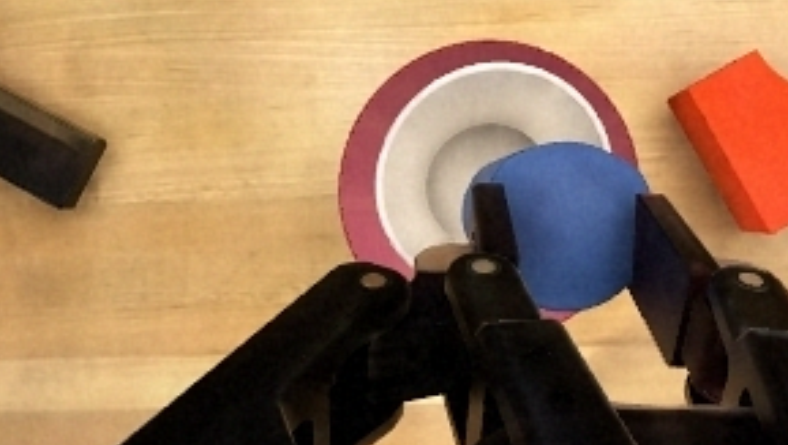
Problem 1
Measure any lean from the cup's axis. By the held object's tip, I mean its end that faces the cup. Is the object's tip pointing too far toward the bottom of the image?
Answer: No

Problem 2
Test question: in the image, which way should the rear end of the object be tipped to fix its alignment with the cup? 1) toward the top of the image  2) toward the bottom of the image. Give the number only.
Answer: 1

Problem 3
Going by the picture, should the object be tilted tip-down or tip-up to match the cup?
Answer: tip-down

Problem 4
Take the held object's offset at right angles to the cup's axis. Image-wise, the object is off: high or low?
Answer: Low

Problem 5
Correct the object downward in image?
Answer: No

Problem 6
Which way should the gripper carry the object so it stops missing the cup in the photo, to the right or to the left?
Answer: It should carry it to the left.

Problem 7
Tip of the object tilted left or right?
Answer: Left

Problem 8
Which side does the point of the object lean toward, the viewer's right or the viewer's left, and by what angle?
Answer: The viewer's left, 5°
